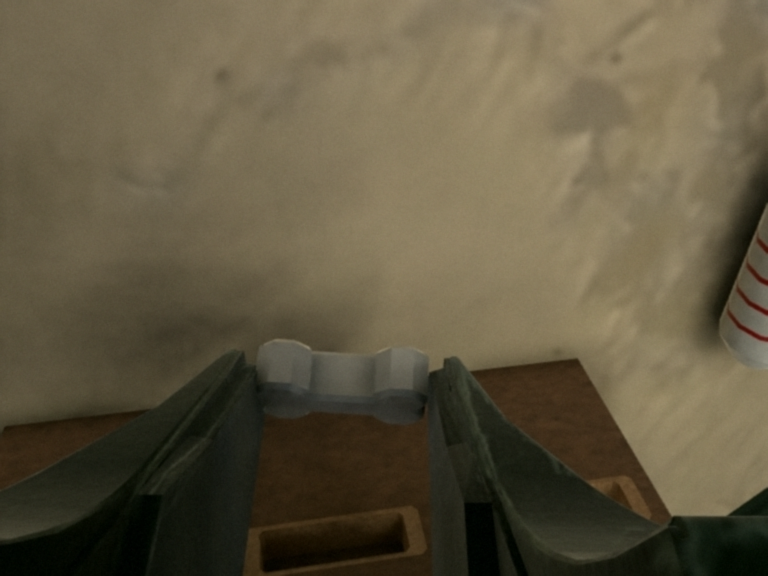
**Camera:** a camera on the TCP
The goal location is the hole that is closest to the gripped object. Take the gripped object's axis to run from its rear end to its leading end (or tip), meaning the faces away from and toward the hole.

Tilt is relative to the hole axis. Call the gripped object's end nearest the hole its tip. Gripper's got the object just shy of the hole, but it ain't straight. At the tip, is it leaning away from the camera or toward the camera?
Away

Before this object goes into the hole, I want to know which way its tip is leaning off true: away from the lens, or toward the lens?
Away from the lens

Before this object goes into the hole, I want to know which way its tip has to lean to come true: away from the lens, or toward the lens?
Toward the lens

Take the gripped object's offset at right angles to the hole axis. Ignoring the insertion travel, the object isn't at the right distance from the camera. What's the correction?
Bring it closer to the camera.

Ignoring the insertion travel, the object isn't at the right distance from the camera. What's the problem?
It's too far from the camera.

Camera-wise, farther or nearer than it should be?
Farther

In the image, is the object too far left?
No

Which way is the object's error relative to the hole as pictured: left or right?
Right

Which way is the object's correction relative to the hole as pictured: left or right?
Left

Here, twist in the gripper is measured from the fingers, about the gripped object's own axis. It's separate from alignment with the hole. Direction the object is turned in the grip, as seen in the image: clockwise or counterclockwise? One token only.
clockwise

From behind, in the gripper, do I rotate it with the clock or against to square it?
against

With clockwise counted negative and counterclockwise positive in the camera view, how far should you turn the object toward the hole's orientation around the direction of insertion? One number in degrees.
+12°
